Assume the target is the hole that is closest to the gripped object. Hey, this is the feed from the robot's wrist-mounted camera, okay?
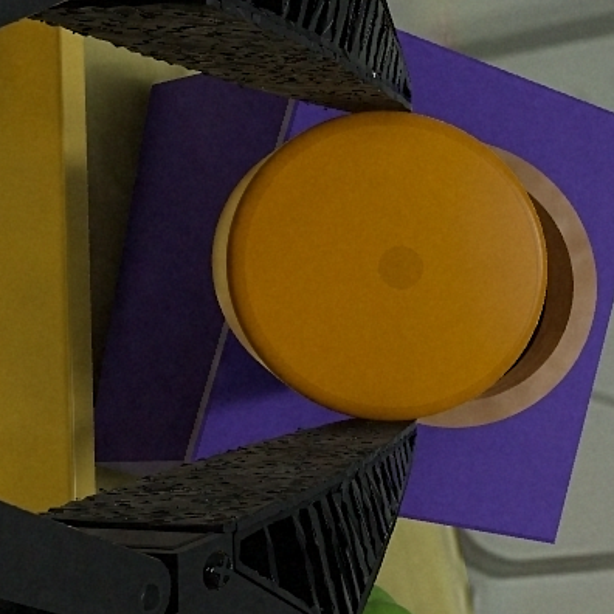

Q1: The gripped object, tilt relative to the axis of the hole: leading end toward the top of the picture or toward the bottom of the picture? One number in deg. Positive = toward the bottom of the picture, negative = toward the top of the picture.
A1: -4
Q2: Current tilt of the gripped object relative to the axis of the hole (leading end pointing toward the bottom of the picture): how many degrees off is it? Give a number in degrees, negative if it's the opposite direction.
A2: -4
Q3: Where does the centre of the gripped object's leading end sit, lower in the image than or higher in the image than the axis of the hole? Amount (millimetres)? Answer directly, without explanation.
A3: Higher, 1 mm
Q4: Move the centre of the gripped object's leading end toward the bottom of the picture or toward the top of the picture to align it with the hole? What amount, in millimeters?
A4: Down, 1 mm
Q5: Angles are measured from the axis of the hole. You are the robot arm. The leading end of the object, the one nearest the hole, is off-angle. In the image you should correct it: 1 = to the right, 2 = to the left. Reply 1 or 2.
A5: 1
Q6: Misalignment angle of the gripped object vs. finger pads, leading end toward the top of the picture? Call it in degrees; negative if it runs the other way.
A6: 0
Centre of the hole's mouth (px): [459, 283]
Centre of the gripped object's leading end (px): [360, 265]
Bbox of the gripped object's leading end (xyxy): [212, 131, 490, 396]
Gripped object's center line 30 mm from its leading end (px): [392, 267]
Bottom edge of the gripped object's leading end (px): [358, 397]
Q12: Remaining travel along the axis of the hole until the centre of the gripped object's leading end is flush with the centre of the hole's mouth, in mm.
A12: Can't tell exactly when looking along the axis: about 6 to 34 mm. A side view would help.
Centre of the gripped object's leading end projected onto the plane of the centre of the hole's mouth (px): [342, 273]
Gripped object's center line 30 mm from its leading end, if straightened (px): [385, 254]
